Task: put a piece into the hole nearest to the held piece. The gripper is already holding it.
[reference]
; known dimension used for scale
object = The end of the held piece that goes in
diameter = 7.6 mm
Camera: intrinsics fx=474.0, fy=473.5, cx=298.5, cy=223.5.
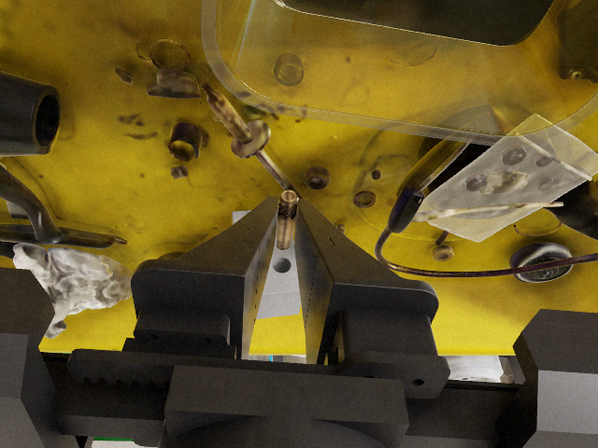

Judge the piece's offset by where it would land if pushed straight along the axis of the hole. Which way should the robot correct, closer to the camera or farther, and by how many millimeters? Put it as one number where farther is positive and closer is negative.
-3.2 mm
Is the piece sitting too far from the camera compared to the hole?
Yes
